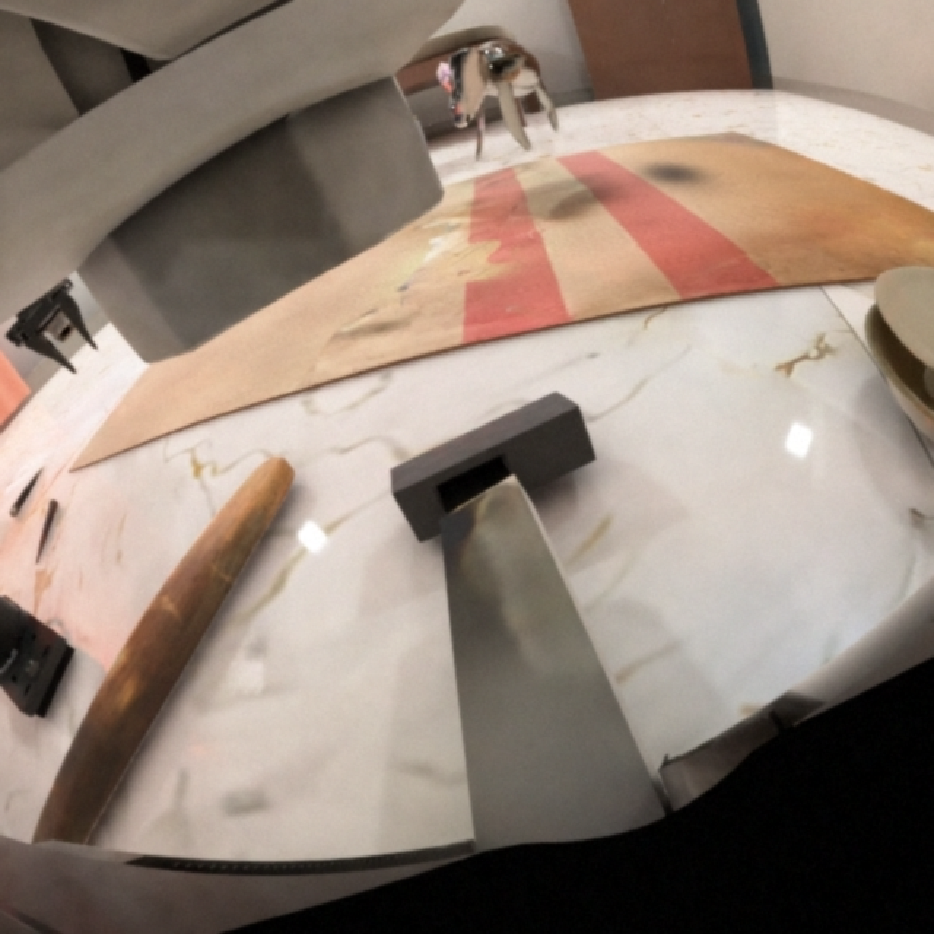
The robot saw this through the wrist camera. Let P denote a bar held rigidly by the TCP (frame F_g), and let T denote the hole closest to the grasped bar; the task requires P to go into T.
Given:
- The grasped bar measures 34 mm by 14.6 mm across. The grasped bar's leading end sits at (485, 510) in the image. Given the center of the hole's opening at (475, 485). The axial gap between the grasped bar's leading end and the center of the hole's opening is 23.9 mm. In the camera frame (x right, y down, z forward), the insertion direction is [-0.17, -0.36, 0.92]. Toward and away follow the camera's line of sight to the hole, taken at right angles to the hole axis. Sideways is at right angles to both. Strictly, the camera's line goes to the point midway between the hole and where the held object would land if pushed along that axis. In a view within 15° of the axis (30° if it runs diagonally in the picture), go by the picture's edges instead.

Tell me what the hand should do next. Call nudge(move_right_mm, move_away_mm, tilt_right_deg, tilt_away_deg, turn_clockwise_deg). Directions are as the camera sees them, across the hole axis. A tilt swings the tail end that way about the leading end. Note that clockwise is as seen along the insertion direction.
nudge(0.5, -0.1, 4, 1, 9)
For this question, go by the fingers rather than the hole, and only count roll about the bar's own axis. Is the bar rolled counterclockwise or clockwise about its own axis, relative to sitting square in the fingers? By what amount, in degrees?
8.3° counterclockwise
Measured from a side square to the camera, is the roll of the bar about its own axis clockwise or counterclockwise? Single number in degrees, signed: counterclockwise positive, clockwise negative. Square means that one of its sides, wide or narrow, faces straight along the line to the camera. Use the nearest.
16.9
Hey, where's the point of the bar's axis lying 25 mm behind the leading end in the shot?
(495, 543)
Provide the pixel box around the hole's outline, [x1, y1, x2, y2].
[431, 452, 517, 516]
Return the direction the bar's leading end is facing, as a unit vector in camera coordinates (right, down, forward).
[-0.10, -0.38, 0.92]
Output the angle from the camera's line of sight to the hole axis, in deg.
26.0
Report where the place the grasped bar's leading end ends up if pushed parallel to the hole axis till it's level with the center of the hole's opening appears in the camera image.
(474, 485)
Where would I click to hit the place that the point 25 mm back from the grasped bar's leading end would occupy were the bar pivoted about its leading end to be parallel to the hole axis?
(500, 541)
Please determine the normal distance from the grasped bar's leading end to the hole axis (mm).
0.6
